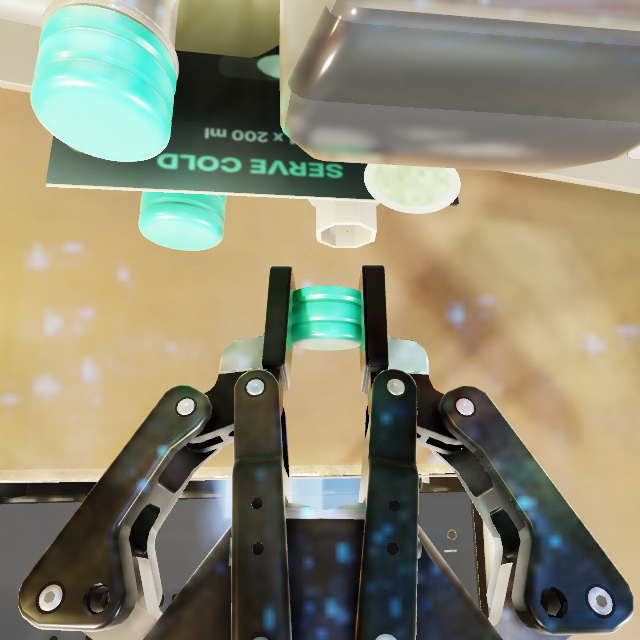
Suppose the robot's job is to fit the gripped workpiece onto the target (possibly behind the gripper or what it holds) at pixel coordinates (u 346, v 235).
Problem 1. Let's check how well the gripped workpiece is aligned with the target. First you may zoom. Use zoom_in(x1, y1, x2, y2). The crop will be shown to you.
zoom_in(210, 190, 420, 400)
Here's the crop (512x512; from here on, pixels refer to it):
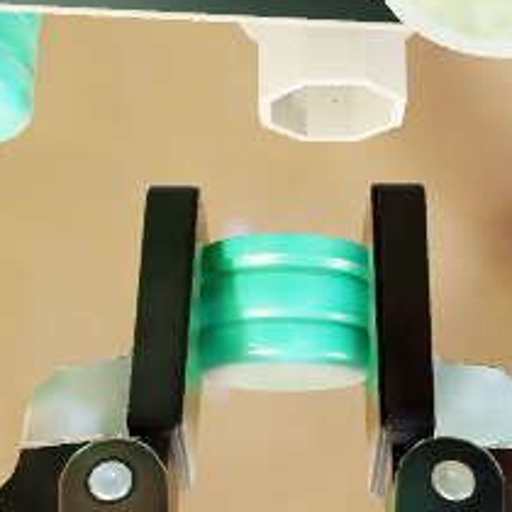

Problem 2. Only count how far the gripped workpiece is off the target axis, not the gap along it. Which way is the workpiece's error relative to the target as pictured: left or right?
Left

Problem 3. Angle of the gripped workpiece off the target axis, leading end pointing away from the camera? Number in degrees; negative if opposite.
-1

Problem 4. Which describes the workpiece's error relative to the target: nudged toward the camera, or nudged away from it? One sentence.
It's nudged away from the camera.

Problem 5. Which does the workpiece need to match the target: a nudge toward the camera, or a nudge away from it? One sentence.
It needs a nudge toward the camera.

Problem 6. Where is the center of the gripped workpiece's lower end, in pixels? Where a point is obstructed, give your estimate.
[284, 259]

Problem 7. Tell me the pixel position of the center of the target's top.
[331, 112]

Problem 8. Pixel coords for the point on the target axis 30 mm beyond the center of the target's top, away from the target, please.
[333, 332]

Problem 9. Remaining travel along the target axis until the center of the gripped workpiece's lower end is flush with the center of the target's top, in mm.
16.6 mm

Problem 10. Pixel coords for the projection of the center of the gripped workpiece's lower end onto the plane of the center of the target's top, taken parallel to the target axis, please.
[284, 148]

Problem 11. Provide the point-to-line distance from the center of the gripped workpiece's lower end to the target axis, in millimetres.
13.7 mm
